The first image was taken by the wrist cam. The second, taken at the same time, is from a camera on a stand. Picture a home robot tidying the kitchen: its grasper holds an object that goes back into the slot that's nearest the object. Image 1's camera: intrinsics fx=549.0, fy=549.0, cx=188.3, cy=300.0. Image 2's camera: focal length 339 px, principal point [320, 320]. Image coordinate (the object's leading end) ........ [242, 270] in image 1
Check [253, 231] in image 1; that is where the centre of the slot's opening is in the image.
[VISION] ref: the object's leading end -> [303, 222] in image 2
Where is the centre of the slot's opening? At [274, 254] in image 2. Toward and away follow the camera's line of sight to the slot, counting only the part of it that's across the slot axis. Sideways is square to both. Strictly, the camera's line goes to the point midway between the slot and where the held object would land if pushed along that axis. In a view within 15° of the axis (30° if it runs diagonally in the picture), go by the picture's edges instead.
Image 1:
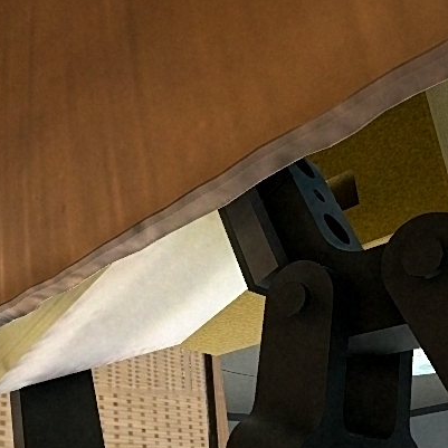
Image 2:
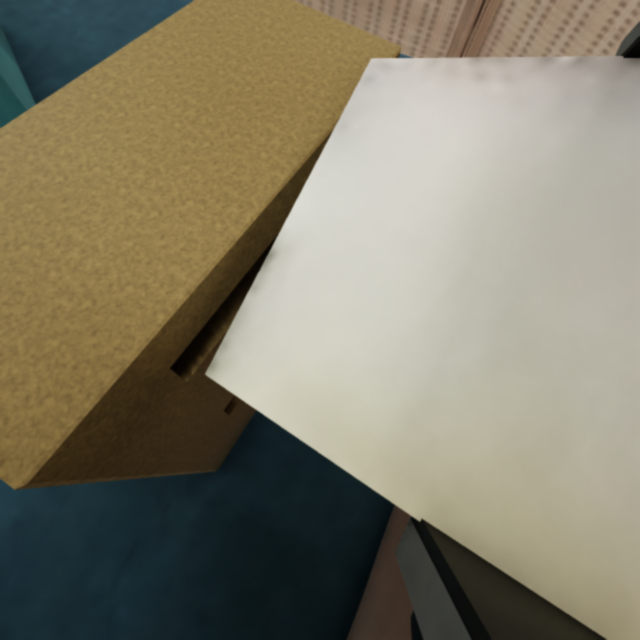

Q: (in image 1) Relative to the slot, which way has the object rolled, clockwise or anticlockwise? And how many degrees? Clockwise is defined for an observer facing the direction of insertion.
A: Anticlockwise, 18°

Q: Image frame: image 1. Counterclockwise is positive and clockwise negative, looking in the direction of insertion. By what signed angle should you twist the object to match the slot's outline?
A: -18°

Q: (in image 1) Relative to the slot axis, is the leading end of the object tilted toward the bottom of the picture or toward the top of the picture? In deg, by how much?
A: Up, 14°

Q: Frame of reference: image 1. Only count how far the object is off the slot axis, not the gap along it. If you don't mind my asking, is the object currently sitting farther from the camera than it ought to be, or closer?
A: closer

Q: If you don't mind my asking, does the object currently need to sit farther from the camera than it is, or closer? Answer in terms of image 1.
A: farther

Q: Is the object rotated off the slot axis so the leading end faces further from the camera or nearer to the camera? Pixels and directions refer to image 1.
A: Further

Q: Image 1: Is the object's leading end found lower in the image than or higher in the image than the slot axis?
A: Lower

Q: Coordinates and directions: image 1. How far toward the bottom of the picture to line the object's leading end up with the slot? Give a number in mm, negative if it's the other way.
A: -13.0
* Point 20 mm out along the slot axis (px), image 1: [215, 211]
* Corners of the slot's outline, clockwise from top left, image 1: [173, 252], [352, 168], [359, 203], [174, 281]
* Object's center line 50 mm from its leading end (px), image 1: [137, 281]
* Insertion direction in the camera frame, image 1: [0.67, 0.22, 0.71]
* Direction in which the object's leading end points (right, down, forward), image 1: [0.59, -0.09, 0.80]
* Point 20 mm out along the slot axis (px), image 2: [343, 291]
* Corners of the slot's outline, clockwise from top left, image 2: [347, 148], [341, 181], [186, 382], [169, 368]
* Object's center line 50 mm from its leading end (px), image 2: [583, 302]
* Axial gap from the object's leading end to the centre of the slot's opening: 7.3 mm
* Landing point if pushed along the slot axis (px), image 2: [274, 207]
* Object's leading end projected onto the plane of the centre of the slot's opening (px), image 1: [256, 276]

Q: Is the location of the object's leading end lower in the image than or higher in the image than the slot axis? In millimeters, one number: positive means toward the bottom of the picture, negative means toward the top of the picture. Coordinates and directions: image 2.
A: -9.4

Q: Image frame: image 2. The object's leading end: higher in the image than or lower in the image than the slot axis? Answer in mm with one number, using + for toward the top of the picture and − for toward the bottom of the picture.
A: 9.4

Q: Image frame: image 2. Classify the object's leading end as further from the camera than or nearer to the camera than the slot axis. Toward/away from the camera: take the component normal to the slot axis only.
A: Nearer

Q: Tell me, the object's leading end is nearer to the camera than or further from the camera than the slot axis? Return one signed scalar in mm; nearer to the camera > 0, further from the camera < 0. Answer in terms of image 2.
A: 13.3
